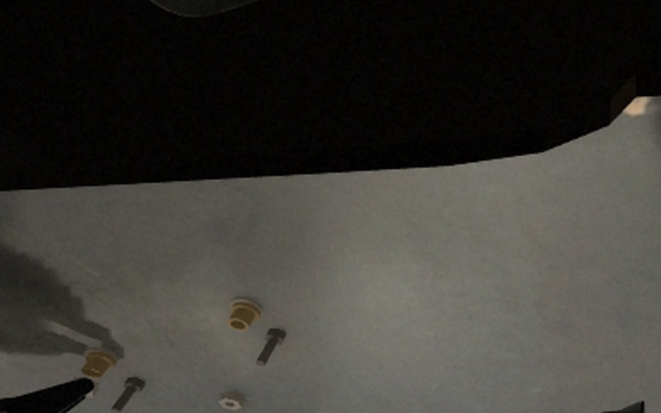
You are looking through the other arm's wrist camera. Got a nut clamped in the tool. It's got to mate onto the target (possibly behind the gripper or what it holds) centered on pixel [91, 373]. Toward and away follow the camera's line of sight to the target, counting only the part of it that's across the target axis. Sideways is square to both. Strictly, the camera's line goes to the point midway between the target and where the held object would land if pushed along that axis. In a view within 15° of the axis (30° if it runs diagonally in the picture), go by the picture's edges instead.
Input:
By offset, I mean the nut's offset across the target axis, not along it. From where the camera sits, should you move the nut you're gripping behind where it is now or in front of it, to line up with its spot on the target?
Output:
Behind
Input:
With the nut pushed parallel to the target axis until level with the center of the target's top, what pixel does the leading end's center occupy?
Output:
[96, 370]
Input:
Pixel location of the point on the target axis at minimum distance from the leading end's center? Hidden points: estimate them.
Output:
[81, 385]
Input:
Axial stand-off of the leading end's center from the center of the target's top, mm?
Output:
8 mm
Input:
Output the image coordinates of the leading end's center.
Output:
[87, 383]
